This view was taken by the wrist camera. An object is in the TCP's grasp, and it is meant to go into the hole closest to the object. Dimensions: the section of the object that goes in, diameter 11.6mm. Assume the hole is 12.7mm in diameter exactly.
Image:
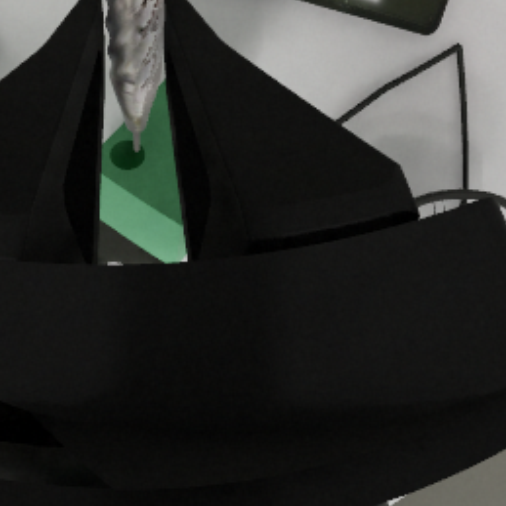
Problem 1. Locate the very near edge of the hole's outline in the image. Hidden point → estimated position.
(128, 169)

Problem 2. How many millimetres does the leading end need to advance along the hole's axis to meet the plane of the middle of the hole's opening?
12.1 mm

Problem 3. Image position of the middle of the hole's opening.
(127, 154)

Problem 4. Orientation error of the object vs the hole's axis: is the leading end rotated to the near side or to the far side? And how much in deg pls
4° to the far side

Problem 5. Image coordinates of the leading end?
(136, 149)

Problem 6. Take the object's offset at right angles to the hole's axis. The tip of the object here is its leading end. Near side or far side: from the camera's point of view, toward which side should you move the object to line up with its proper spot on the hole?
Far side

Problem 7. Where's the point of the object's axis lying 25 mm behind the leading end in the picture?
(135, 112)

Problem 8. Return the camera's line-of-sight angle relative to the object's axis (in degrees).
26

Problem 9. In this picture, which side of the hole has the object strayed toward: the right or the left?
It has strayed toward the right.

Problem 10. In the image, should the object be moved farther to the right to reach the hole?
No

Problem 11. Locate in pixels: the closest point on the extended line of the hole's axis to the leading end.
(126, 138)

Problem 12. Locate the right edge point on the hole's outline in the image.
(145, 153)
